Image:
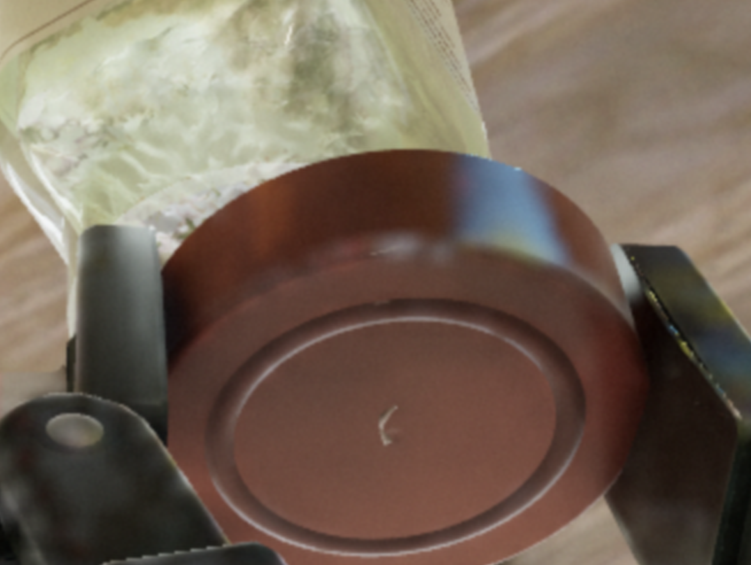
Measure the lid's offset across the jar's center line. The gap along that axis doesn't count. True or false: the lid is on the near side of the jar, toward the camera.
True
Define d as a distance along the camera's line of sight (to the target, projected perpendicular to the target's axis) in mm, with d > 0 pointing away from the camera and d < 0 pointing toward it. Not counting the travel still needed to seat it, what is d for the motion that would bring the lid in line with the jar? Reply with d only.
1.9
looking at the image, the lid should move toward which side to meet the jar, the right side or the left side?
the left side
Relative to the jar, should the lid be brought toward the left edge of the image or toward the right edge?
It should be brought toward the left edge.
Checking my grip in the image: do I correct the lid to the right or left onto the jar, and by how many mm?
Left, 10.2 mm
